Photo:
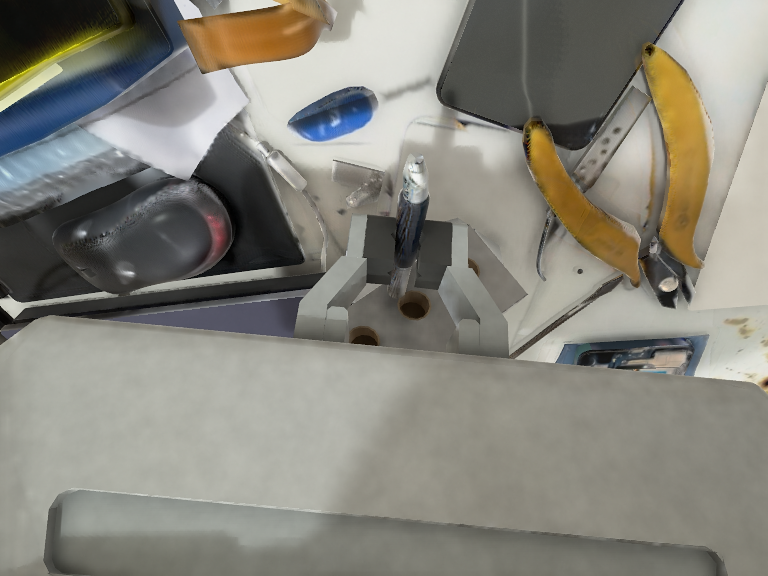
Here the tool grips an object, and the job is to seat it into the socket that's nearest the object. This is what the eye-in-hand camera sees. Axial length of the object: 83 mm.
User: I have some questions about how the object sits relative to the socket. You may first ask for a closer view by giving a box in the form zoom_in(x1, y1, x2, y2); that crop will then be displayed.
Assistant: zoom_in(340, 240, 460, 360)
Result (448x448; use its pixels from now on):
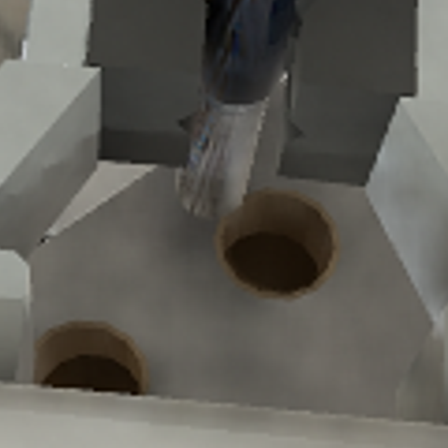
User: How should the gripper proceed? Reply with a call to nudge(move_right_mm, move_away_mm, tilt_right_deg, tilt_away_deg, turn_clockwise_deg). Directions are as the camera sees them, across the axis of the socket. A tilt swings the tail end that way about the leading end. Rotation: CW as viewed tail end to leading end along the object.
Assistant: nudge(8.8, -2.9, 0, -8, 0)
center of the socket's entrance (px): (277, 243)
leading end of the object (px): (209, 192)
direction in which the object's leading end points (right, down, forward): [-0.03, 0.42, 0.91]
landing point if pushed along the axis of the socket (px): (208, 205)
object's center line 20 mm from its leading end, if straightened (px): (215, 137)
